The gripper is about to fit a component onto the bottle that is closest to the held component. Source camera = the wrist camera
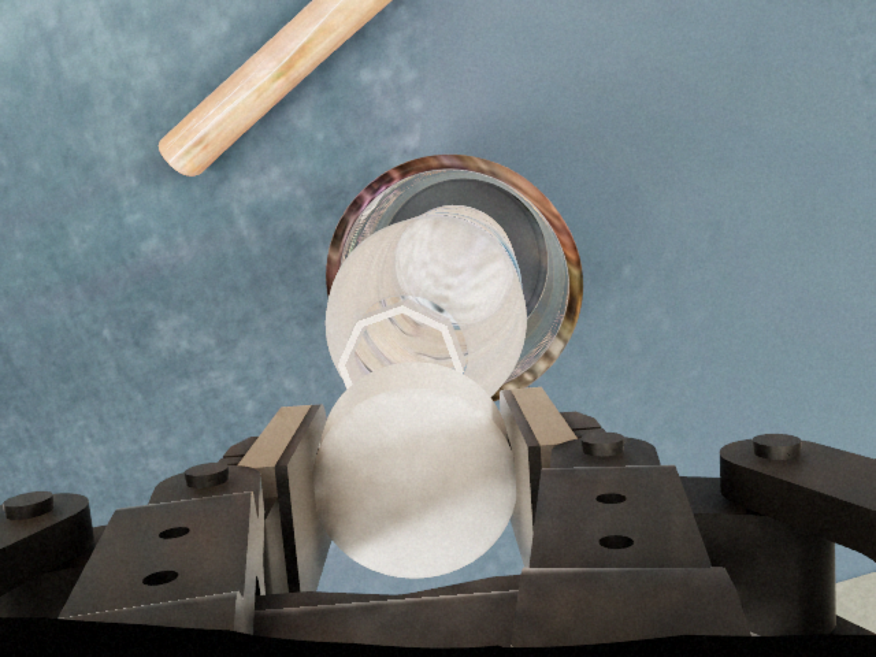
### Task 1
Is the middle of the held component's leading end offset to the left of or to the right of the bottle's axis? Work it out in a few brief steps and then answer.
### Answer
Leading end at (415, 451), bottle at (400, 368)
Gap along the axis ≈ 33.0 mm
Pushed straight on, it lands at (430, 402)
Its miss has a component of 30.4 px to the right
Scale that way ≈ 5.0 px/mm
Offset = 30.4 / 5.0 = 6.1 mm
=> Right
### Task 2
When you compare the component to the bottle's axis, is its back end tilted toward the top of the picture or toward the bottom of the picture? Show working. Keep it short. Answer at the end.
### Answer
Leading end at (415, 451)
10 mm back along its center line: (415, 477)
If it were straight, that would be at (409, 471)
The difference has a component of 6.0 px toward the bottom of the picture
At about 6.37 px/mm, that's 6.0 / 6.37 = 0.9 mm
Its back end leans asin(0.9 / 10) = 5° that way, so its leading end points toward the top of the picture
=> Down
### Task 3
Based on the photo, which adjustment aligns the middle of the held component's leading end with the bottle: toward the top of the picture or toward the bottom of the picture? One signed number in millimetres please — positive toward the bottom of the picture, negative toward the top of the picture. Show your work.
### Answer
Leading end at (415, 451), bottle at (400, 368)
Gap along the axis ≈ 33.0 mm
Pushed straight on, it lands at (430, 402)
Its miss has a component of 33.8 px toward the bottom of the picture
Scale that way ≈ 4.9 px/mm
Offset = 33.8 / 4.9 = 6.9 mm
=> -6.9
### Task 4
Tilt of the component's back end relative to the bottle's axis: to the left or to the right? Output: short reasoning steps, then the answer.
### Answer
Leading end at (415, 451)
10 mm back along its center line: (415, 477)
If it were straight, that would be at (409, 471)
The difference has a component of 6.0 px to the right
At about 6.6 px/mm, that's 6.0 / 6.6 = 0.9 mm
Its back end leans asin(0.9 / 10) = 5° that way, so its leading end points to the left
=> Right
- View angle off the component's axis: 23°
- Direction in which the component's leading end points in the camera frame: [-0.02, -0.25, 0.97]
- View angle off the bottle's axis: 13°
